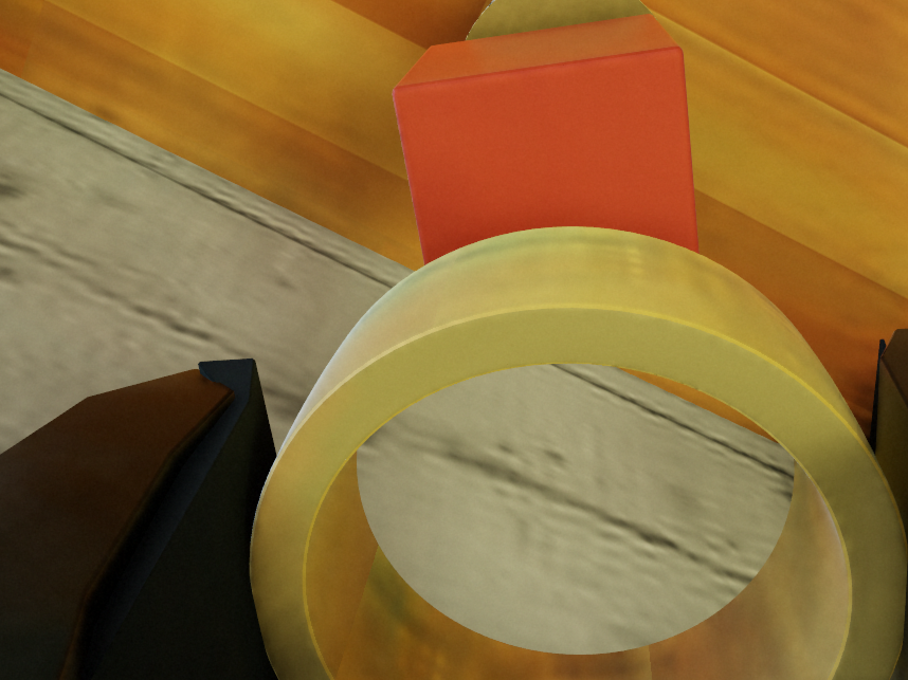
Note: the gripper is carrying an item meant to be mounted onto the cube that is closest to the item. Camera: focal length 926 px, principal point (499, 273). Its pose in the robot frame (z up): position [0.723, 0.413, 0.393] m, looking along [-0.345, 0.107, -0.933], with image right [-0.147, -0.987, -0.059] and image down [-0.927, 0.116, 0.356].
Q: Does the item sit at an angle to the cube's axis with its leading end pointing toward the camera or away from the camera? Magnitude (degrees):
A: Away, 1°
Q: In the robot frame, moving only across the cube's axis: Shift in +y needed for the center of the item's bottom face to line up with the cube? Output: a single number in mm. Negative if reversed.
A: 0.0
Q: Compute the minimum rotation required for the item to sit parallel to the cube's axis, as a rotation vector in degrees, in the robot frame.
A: [1, -1, 0]
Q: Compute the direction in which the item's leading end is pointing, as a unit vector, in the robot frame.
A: [-0.02, -0.01, -1.00]
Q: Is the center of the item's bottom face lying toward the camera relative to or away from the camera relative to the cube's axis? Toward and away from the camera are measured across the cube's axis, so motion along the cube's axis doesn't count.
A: Away
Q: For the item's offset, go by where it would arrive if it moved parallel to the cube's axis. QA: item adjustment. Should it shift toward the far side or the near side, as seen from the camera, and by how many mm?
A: Near side, 12.2 mm
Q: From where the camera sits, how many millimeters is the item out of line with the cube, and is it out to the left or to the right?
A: 1.5 mm, to the right
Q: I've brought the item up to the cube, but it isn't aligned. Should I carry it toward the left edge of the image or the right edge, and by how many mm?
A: The left edge, 1.5 mm
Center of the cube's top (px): (553, 208)
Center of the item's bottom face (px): (571, 479)
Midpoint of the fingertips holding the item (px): (570, 490)
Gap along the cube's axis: 31.3 mm
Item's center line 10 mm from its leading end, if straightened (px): (573, 563)
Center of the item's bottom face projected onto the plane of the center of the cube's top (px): (567, 316)
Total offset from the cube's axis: 12.3 mm
